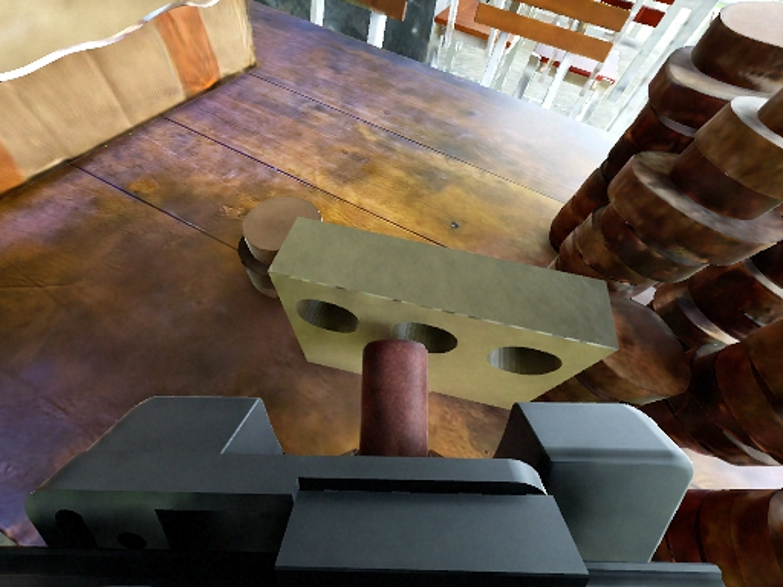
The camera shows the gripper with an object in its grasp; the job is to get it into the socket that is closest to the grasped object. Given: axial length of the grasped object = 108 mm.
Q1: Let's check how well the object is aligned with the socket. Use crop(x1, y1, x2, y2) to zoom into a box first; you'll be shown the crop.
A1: crop(270, 280, 510, 520)
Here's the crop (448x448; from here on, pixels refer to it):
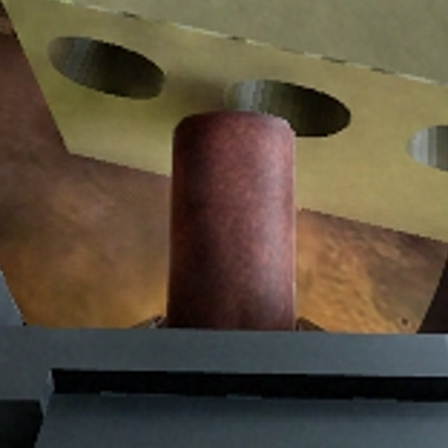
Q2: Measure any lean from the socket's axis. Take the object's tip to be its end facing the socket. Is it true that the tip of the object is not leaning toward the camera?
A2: No
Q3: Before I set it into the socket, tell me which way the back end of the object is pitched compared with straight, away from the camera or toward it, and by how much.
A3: Away from the camera by 13°
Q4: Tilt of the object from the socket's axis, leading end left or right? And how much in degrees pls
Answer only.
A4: Left, 12°
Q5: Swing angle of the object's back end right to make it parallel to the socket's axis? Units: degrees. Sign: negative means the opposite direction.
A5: -12
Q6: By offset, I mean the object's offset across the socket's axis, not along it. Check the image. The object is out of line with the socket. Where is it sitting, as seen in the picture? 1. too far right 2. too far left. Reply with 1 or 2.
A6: 2
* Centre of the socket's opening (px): [286, 110]
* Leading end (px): [233, 118]
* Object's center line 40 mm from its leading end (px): [231, 277]
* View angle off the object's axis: 78°
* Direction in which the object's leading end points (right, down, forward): [0.02, -0.93, 0.36]
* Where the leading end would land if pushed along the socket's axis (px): [237, 100]
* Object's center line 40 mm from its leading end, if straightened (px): [197, 270]
